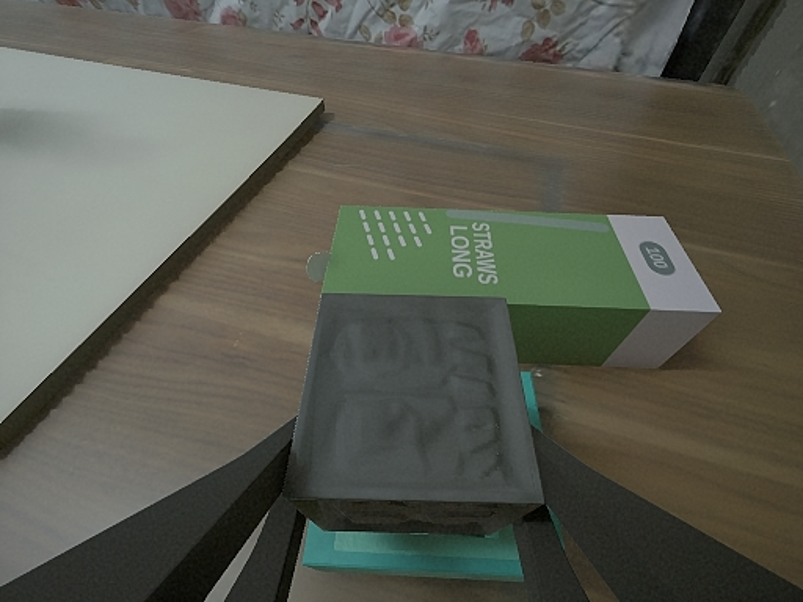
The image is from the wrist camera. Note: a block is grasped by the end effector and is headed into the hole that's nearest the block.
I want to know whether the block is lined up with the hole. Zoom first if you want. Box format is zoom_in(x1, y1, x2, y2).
zoom_in(220, 302, 520, 602)
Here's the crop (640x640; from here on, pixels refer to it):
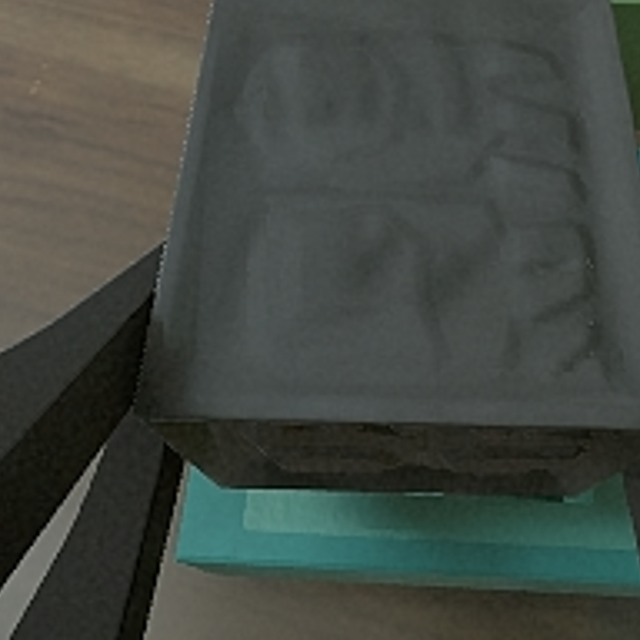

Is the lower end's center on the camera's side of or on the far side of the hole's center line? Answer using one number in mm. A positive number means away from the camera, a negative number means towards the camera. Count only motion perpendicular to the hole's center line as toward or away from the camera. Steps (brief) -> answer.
Lower end at [400, 306], hole at [439, 333]
Gap along the axis ≈ 25.7 mm
Pushed straight in, it lands at [396, 349]
Its miss has a component of 23.8 px towards the camera
Scale that way ≈ 5.39 px/mm
Offset = 23.8 / 5.39 = 4.4 mm
Final answer: -4.4

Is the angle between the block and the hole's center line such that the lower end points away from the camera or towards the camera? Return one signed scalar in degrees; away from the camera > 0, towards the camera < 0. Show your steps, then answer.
Lower end at [400, 306]
50 mm back along its center line: [411, 176]
If it were straight, that would be at [411, 172]
The difference has a component of 4.3 px towards the camera
At about 7.76 px/mm, that's 4.3 / 7.76 = 0.6 mm
Its back end leans asin(0.6 / 50) = 1° that way, so its lower end points away from the camera
Final answer: 1

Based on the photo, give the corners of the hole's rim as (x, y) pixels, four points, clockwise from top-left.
[314, 196], [564, 208], [594, 503], [284, 488]

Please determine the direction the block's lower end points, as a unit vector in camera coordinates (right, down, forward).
[-0.01, 0.61, 0.79]

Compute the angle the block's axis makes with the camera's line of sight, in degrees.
17°

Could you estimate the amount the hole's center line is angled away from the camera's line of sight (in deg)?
16°

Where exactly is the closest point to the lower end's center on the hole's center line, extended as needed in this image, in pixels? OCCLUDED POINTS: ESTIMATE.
[448, 289]
